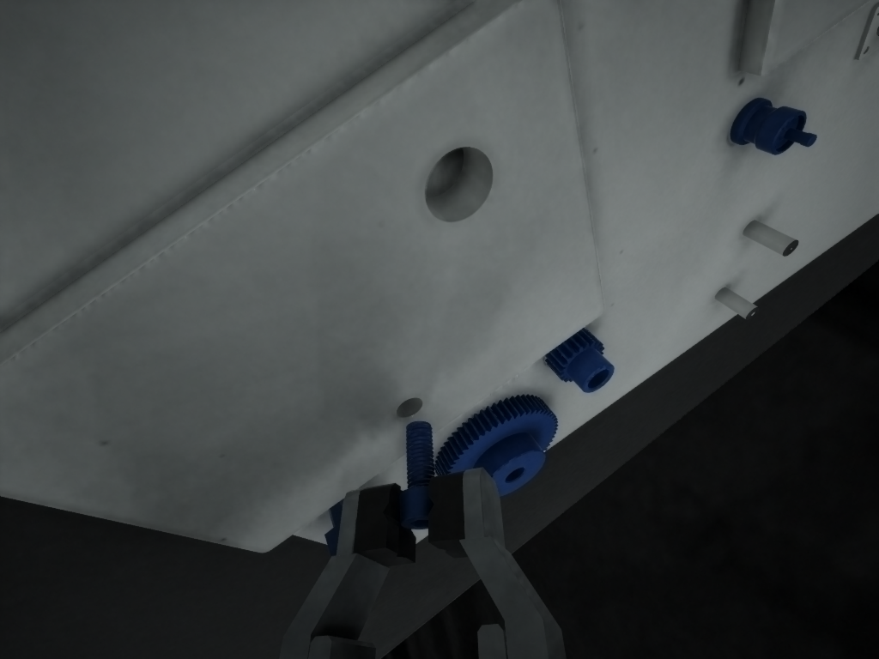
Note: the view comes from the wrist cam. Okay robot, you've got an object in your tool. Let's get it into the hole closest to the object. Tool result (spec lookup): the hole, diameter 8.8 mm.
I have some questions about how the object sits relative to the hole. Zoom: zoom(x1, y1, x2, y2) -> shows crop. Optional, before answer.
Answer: zoom(340, 360, 520, 540)
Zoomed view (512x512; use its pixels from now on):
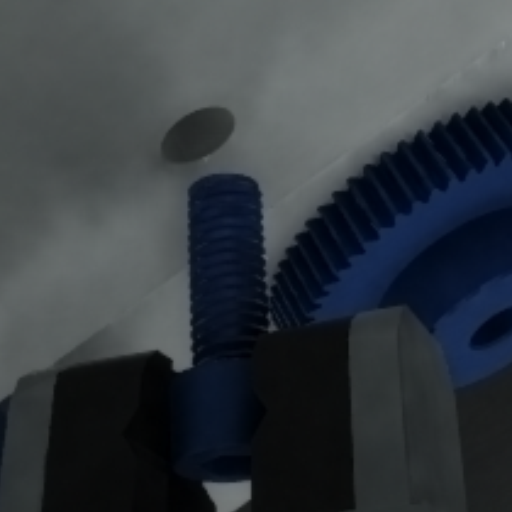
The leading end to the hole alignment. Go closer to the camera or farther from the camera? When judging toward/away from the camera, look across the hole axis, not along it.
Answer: closer
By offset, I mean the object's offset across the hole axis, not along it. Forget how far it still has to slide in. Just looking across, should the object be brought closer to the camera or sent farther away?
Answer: closer
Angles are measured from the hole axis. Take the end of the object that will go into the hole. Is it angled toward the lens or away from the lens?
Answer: Toward the lens
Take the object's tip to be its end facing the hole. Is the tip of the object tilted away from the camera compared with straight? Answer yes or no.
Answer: no
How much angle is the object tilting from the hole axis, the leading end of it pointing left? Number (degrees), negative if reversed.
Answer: -23
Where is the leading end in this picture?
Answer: (224, 189)
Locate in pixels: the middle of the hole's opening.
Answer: (199, 136)
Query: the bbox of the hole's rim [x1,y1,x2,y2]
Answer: [162, 108, 234, 163]
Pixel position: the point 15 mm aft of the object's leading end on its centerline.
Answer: (231, 324)
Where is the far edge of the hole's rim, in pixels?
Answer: (209, 155)
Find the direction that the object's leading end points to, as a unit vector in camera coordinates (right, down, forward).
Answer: [-0.08, -0.78, 0.63]
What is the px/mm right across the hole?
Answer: 8.9
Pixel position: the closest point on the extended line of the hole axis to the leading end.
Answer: (223, 181)
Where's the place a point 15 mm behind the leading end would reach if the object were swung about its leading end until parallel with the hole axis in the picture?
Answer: (284, 301)
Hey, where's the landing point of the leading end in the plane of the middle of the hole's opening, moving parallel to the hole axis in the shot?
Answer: (200, 144)
